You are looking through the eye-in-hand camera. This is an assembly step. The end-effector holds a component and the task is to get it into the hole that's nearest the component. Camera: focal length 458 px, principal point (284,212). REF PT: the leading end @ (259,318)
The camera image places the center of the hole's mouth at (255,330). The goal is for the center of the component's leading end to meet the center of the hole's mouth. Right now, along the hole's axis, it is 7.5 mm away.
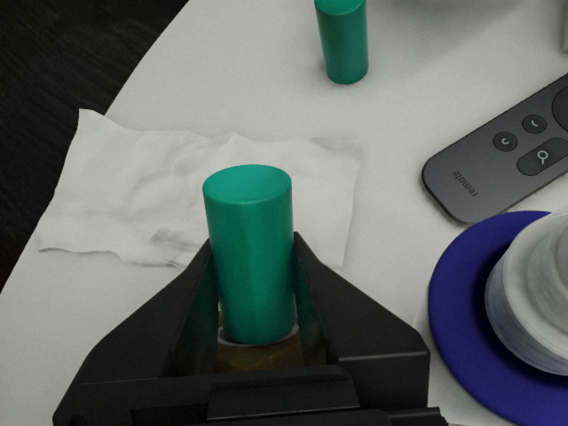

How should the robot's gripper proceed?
Swing the component's rear end 24° away from the camera, pivoting on its leading end. Shift the component 1.8 mm left and 7.9 mm away from the camera. Then guide it straight in.
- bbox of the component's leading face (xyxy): [221, 294, 296, 345]
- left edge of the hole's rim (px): (218,334)
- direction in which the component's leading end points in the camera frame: [0.05, 0.87, 0.49]
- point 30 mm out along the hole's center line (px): (250,258)
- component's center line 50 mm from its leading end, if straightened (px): (249,191)
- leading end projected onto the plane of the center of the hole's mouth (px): (260,336)
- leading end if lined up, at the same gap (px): (254,312)
